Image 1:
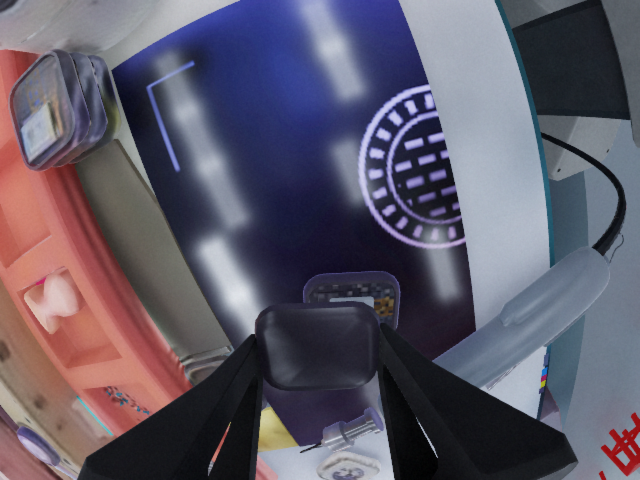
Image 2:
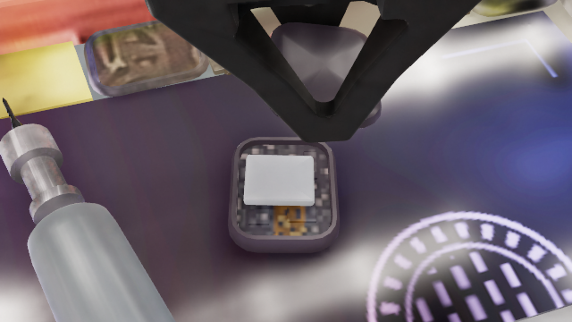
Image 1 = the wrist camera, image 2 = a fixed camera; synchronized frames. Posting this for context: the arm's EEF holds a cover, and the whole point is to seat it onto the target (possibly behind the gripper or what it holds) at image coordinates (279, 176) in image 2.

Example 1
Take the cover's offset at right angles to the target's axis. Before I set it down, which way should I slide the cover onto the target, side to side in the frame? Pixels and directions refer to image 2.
Left

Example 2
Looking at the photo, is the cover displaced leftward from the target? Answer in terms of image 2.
No

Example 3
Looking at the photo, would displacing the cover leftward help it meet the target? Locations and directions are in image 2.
Yes

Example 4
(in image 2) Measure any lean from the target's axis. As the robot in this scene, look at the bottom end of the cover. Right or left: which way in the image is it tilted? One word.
left

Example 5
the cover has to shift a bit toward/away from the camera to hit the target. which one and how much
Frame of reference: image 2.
toward, 16.3 mm

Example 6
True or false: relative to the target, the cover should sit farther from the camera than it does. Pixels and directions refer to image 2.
False
